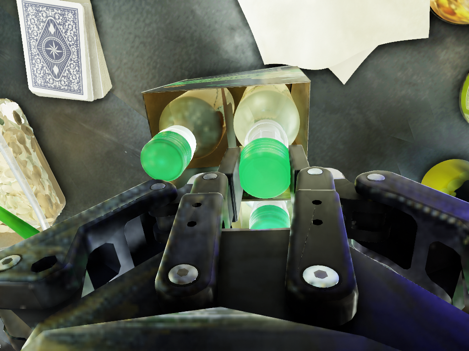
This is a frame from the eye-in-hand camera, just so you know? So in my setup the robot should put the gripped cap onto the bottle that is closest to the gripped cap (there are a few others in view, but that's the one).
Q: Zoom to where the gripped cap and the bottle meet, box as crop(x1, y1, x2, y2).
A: crop(210, 120, 310, 220)
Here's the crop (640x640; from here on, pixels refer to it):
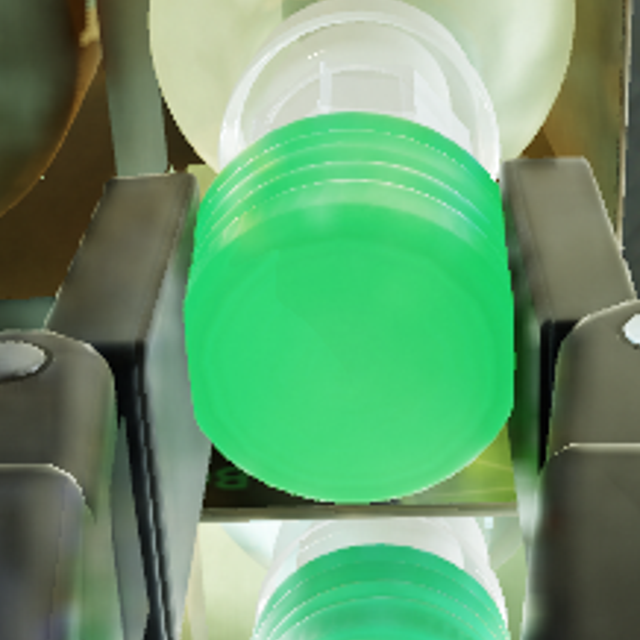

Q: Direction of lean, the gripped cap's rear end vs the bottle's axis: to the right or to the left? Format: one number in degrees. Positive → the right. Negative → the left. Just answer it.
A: -1

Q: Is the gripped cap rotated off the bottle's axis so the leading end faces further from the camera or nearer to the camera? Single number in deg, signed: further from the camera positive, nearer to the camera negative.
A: -8

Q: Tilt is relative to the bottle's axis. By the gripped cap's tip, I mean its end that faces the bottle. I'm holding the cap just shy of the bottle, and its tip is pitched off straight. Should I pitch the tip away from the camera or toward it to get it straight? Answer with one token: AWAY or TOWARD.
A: AWAY

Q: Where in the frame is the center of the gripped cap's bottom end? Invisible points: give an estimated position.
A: (353, 249)

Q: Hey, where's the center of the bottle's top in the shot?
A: (357, 219)

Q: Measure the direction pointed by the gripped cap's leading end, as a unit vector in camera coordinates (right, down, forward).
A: [0.11, -0.52, 0.85]

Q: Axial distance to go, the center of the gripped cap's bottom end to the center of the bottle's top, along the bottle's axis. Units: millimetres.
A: 8 mm

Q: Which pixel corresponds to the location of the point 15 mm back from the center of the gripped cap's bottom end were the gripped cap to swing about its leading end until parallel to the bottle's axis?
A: (352, 323)

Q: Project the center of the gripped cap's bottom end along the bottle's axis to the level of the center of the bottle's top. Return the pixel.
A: (354, 217)
